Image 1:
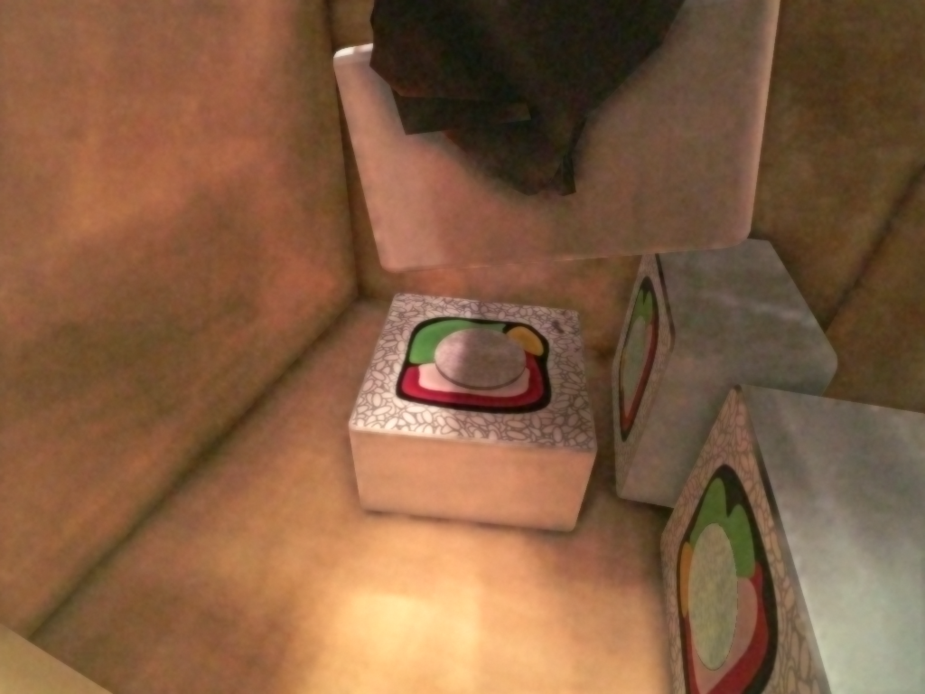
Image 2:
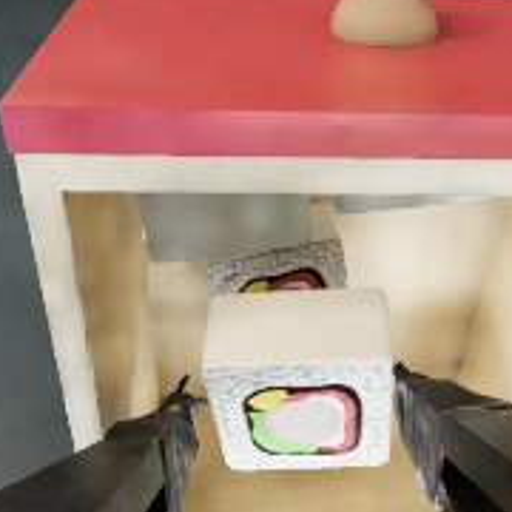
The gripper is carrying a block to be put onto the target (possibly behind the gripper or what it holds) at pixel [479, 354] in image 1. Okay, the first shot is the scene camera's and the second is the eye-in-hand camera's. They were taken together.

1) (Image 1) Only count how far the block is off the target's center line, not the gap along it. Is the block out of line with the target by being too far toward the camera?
Yes
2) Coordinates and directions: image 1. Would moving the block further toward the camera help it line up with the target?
No
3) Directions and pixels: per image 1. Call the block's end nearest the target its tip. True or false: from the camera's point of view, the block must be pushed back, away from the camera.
True
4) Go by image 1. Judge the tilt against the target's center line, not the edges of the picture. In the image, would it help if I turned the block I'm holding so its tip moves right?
No
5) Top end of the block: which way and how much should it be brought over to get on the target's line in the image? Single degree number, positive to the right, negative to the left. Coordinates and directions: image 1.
12°
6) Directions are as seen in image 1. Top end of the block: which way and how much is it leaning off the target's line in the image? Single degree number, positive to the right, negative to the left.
-12°
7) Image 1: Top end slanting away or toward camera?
away
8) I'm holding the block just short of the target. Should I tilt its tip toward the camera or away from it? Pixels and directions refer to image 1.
Away from the camera.
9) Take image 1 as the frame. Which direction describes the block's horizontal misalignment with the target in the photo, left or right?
Right
